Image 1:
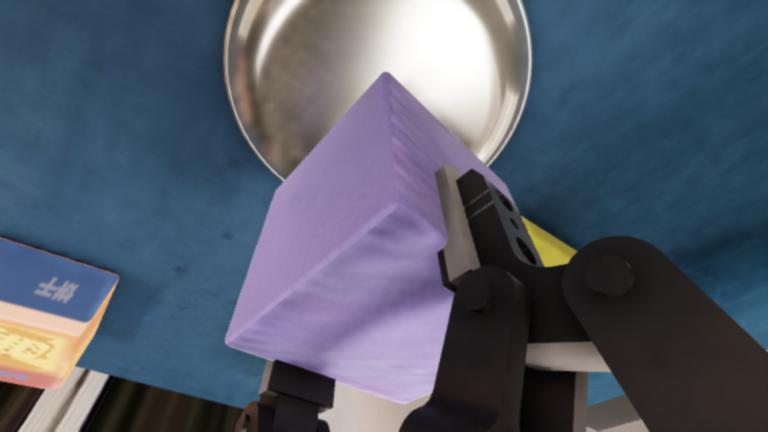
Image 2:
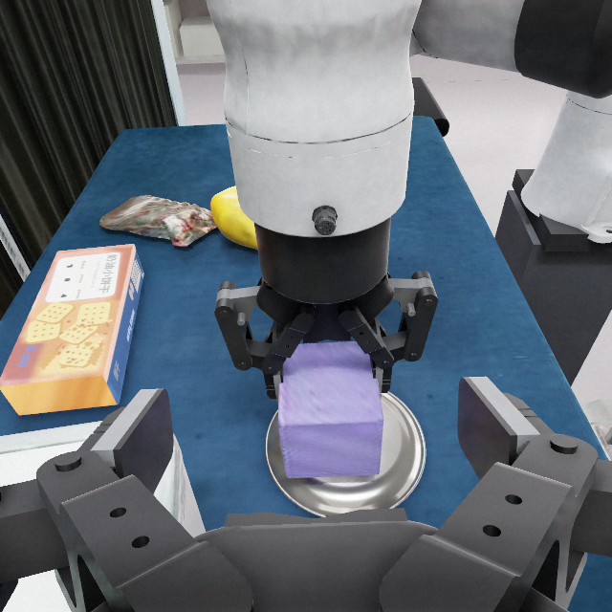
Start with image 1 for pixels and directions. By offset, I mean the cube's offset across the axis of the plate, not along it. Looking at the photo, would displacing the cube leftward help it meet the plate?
Yes
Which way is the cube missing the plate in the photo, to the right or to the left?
It's missing it to the right.
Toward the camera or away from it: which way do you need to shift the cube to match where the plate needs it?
Toward
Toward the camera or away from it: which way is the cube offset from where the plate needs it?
Away
